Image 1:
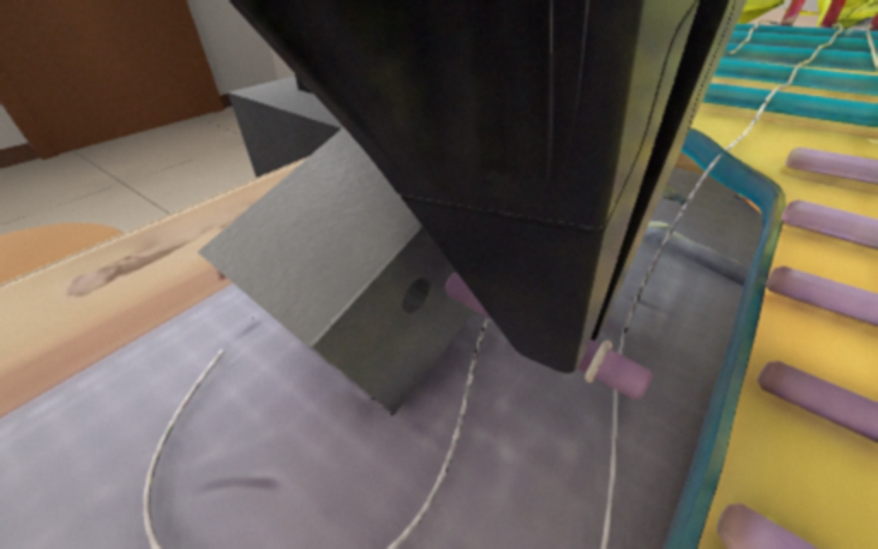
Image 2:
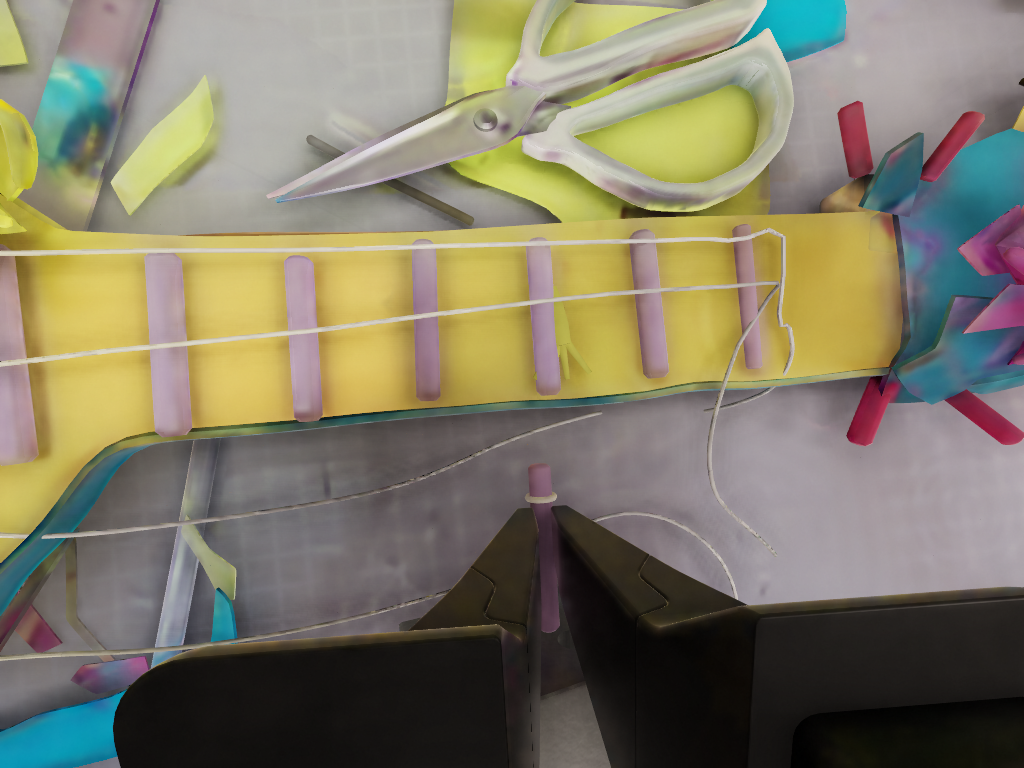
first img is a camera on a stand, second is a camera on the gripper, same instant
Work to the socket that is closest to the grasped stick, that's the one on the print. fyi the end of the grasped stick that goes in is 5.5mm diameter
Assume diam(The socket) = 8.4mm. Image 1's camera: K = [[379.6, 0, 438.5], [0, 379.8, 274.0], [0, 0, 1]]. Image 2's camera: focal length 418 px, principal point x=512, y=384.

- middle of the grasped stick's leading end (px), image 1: x=451, y=282
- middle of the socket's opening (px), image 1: x=416, y=295
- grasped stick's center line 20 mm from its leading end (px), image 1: x=535, y=327
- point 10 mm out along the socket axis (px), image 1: x=454, y=318
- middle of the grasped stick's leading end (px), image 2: x=548, y=628
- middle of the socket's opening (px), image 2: x=574, y=639
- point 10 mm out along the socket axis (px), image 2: x=572, y=598
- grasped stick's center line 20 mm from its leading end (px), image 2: x=543, y=545
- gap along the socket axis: 4 mm
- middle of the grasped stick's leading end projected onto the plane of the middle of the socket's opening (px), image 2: x=549, y=645
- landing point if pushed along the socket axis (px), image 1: x=436, y=274
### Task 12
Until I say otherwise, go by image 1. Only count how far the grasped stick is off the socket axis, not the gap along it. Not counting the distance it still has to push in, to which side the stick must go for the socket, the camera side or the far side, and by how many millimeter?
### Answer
To the camera side, 3 mm.
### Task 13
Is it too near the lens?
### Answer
No
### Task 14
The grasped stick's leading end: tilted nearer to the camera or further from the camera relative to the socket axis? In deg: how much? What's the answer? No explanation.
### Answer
1° further
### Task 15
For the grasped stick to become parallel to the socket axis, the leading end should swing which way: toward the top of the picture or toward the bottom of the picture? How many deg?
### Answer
1° up
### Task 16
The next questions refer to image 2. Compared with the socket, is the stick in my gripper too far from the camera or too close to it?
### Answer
It's too close to the camera.
